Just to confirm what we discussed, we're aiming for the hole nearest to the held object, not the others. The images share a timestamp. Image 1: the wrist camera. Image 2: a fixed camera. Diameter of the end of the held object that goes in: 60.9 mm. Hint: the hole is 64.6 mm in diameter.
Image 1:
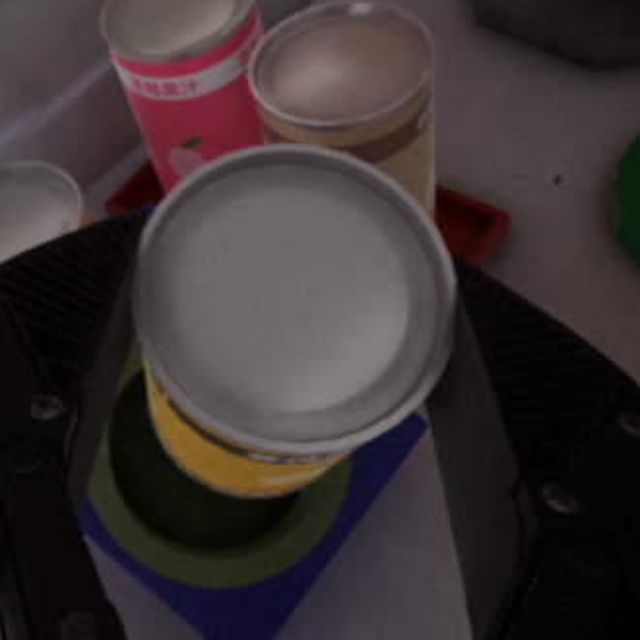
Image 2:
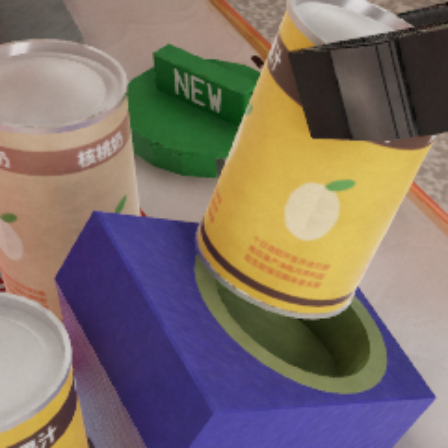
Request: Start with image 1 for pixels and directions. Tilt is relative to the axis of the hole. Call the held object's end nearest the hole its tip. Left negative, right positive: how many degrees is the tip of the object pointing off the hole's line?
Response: 3°

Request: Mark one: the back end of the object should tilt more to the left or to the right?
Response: right

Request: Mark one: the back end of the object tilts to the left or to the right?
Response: left

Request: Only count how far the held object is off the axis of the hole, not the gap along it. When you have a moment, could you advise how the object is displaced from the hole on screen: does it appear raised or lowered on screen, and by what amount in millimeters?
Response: Raised, 15.2 mm

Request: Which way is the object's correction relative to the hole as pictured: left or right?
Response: Left

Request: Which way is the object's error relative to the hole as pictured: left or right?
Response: Right

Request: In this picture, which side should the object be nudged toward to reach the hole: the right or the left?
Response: It should be nudged toward the left.

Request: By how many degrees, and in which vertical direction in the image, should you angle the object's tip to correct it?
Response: 9° up
